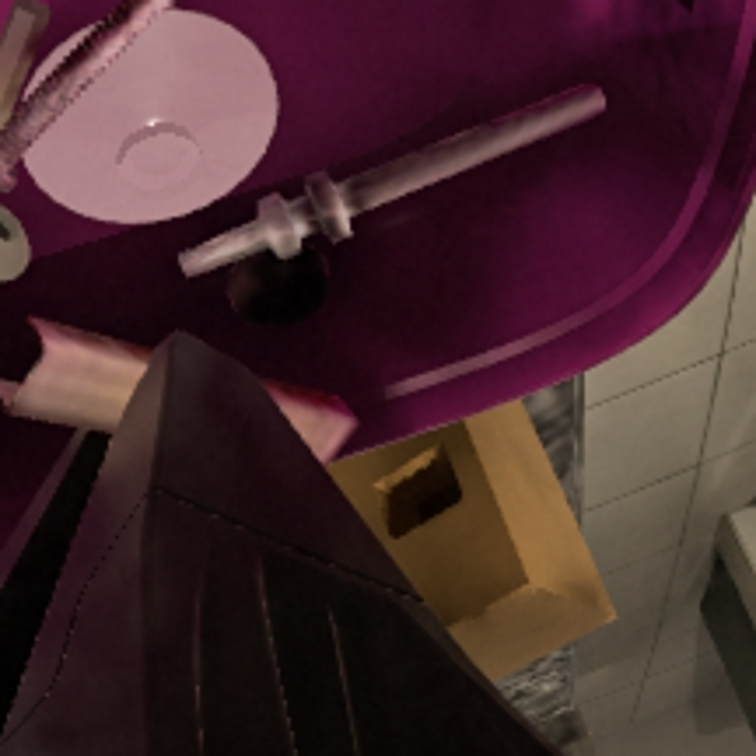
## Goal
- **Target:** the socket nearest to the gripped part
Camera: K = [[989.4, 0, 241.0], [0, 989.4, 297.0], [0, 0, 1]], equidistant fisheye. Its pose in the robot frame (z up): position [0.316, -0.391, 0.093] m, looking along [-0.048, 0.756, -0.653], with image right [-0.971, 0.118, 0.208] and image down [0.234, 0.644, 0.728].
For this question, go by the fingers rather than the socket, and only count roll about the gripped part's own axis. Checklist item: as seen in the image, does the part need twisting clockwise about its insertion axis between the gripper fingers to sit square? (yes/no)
Yes
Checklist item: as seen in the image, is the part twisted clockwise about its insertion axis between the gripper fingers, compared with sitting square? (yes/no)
No
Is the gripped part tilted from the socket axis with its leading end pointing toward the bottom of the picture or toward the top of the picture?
up
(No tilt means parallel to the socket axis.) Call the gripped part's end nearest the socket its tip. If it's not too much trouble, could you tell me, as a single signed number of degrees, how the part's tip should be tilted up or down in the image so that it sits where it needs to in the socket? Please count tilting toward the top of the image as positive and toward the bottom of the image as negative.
-9°
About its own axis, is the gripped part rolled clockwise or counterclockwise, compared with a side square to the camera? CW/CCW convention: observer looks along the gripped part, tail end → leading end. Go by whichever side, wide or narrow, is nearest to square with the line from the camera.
clockwise
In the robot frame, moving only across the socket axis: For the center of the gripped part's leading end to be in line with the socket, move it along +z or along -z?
+z
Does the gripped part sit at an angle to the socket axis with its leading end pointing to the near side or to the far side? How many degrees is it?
far side, 4 degrees
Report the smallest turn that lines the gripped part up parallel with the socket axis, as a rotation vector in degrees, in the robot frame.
[7, 5, -5]
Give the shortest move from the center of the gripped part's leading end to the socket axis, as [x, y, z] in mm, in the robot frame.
[1.1, 0.8, 1.2]
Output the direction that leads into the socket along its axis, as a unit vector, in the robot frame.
[-0.57, 0.82, 0.00]
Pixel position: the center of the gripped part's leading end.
[330, 434]
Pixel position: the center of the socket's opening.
[417, 491]
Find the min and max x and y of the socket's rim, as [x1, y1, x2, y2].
[372, 440, 465, 542]
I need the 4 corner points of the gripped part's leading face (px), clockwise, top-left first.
[338, 396], [361, 423], [322, 471], [301, 444]
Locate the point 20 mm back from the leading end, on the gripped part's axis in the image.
[217, 410]
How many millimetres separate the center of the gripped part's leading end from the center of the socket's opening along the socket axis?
21.8 mm
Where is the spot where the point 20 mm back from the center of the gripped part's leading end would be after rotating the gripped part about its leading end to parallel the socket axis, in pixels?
[221, 379]
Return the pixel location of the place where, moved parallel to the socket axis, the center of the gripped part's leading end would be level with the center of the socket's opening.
[422, 480]
